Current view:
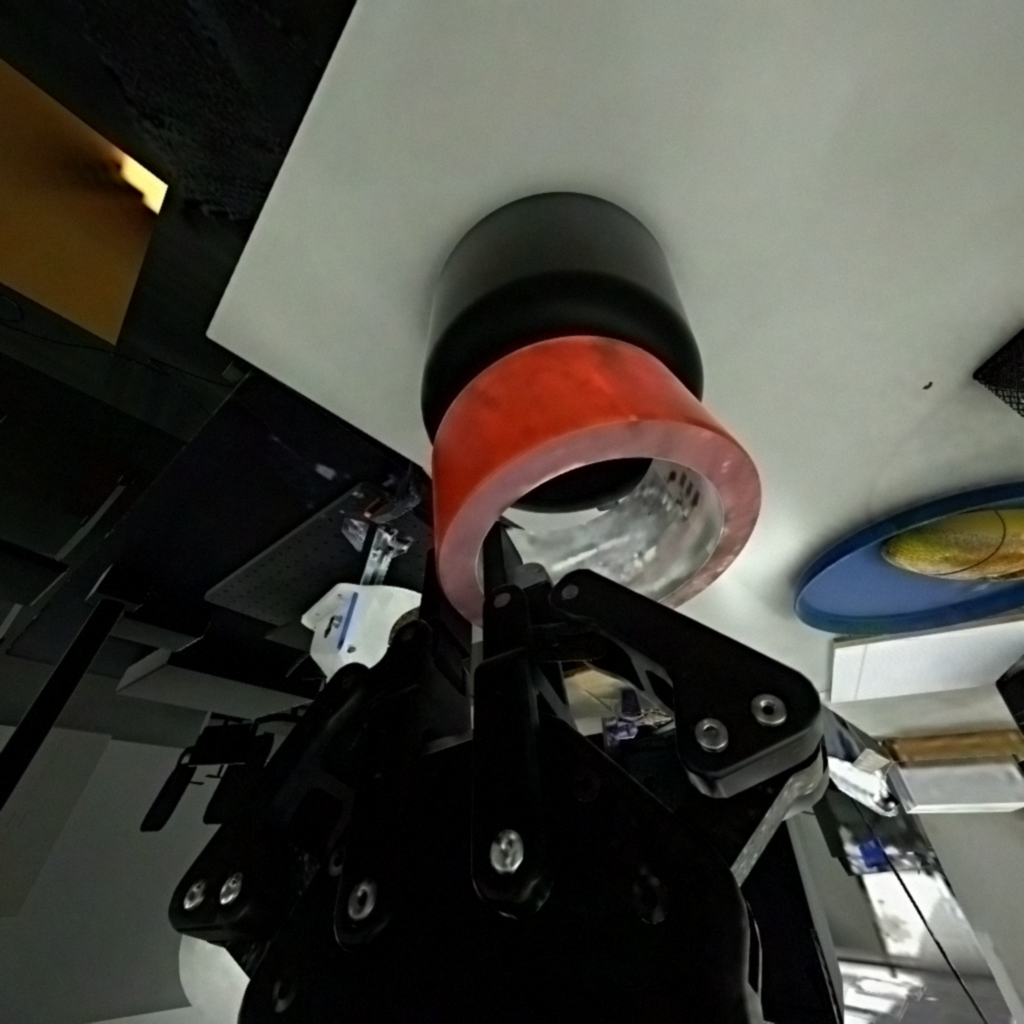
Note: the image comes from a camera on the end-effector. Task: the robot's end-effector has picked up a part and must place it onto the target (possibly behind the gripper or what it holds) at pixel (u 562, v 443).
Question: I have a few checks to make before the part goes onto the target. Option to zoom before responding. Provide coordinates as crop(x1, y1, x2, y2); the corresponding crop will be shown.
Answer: crop(330, 220, 800, 690)
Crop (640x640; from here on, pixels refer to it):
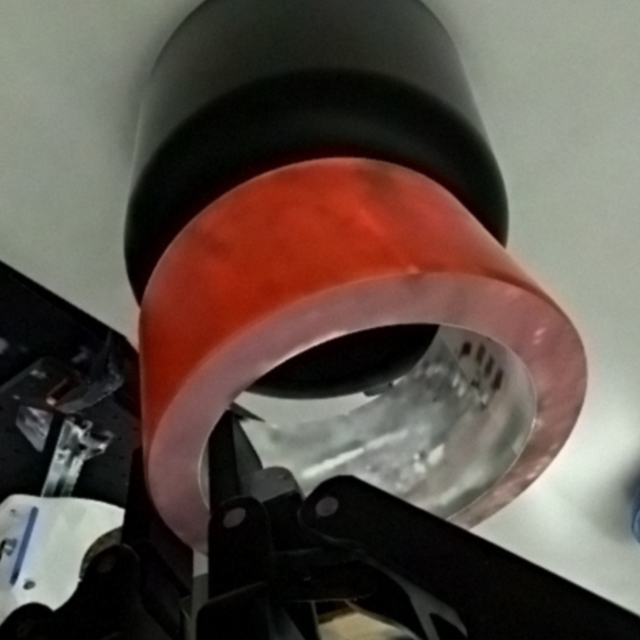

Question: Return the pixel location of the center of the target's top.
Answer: (317, 304)

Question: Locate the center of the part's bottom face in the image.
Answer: (315, 330)

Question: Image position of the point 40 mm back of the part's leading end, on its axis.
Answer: (357, 432)

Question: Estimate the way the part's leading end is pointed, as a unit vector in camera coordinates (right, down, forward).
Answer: [-0.16, -0.69, 0.71]

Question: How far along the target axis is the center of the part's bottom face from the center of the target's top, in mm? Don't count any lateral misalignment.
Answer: 12.5 mm

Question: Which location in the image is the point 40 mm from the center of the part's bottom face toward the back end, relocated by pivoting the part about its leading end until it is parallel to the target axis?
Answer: (326, 447)

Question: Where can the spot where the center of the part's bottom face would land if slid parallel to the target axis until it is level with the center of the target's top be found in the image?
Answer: (313, 300)

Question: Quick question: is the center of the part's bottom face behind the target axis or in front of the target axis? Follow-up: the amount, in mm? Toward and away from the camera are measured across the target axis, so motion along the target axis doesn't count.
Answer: in front, 1.6 mm

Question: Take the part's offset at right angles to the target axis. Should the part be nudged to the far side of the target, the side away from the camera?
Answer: Yes

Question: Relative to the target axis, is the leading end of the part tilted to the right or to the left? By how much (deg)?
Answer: left, 11 degrees

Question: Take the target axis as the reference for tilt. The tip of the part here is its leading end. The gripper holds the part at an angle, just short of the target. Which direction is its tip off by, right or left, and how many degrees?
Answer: Left, 11 degrees

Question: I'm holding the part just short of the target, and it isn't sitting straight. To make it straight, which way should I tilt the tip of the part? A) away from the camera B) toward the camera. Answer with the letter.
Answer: B

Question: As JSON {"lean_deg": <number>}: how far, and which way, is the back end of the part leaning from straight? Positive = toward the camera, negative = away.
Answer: {"lean_deg": 6}
